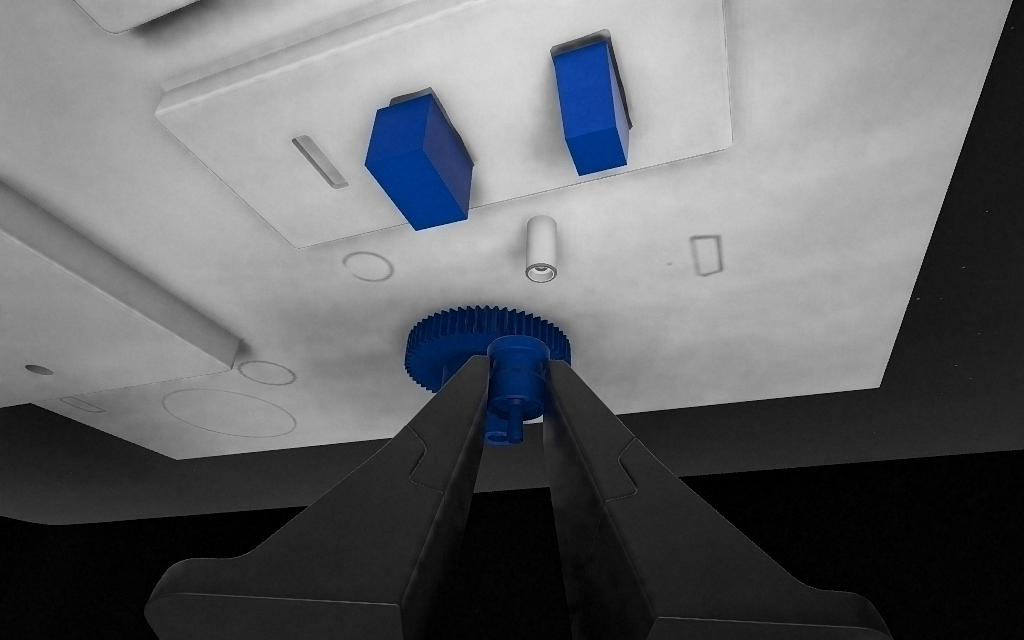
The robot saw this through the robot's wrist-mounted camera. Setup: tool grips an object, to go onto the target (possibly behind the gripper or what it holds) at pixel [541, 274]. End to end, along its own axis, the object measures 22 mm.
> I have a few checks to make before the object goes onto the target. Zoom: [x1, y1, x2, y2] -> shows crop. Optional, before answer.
[360, 180, 710, 530]
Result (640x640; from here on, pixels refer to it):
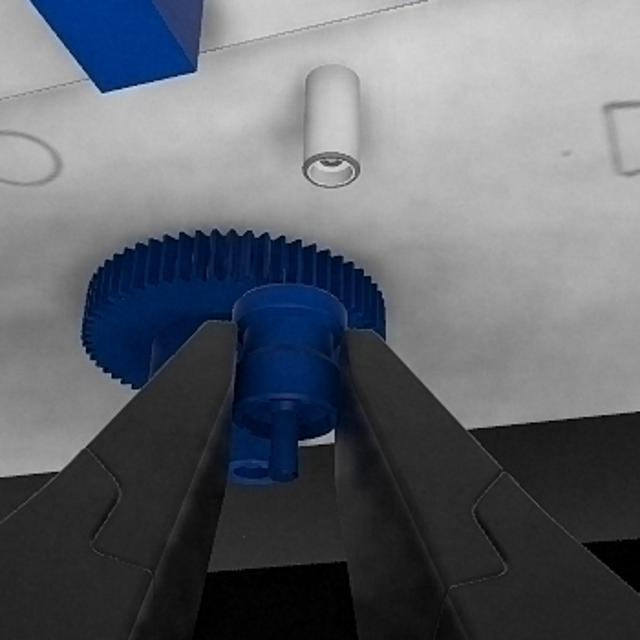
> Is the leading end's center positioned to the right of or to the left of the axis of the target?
Left
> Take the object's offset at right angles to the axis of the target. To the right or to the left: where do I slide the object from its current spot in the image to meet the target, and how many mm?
To the right, 5.1 mm
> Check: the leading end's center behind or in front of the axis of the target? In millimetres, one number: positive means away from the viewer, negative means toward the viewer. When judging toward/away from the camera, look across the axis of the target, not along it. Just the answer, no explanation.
-6.7
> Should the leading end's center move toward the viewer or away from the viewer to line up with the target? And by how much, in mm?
Away, 6.7 mm
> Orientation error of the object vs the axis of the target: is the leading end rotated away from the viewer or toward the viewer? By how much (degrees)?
Away, 1°
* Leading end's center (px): (289, 310)
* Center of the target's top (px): (331, 172)
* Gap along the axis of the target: 26.6 mm
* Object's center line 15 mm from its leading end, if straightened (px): (286, 420)
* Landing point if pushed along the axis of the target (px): (295, 143)
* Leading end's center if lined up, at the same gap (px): (328, 336)
